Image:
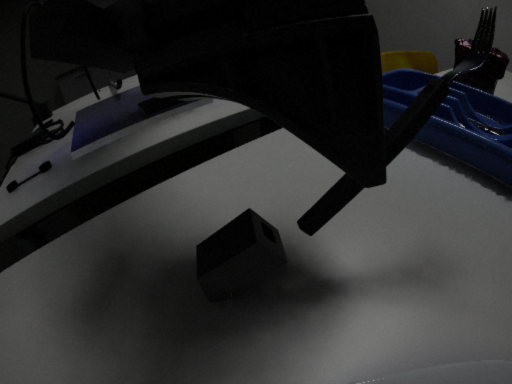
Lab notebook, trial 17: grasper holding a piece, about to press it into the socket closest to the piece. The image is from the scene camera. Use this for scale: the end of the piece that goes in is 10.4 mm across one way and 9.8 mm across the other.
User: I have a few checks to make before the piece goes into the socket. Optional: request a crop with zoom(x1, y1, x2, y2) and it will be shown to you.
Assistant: zoom(220, 170, 370, 320)
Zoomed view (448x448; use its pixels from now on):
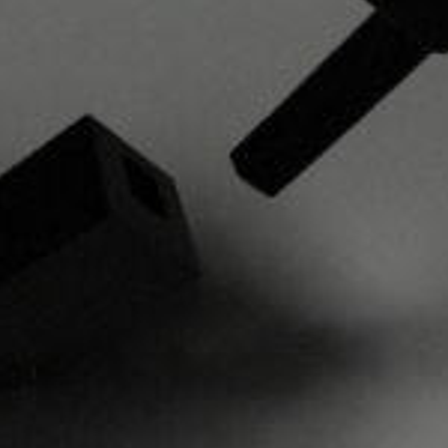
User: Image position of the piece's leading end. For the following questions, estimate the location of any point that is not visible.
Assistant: (249,178)
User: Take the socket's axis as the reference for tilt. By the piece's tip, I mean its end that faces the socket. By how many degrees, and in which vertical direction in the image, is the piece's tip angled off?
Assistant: 10° down
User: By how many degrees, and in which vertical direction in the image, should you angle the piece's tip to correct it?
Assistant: 10° up
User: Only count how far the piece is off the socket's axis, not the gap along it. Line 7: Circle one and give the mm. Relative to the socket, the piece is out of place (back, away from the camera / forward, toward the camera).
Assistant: Back, away from the camera, 3 mm
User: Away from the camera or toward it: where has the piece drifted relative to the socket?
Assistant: Away from it
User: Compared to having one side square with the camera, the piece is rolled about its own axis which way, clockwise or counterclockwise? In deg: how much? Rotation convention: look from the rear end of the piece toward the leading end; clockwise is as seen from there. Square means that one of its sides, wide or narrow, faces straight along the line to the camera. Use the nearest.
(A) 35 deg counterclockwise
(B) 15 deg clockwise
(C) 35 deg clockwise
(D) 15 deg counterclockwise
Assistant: A
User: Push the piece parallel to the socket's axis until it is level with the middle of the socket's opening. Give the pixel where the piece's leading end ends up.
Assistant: (176,225)
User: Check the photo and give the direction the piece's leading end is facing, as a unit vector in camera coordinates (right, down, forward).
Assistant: [-0.66, 0.70, 0.27]
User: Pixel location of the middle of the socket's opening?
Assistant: (145,187)
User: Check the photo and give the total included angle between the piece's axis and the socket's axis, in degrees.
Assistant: 10 deg
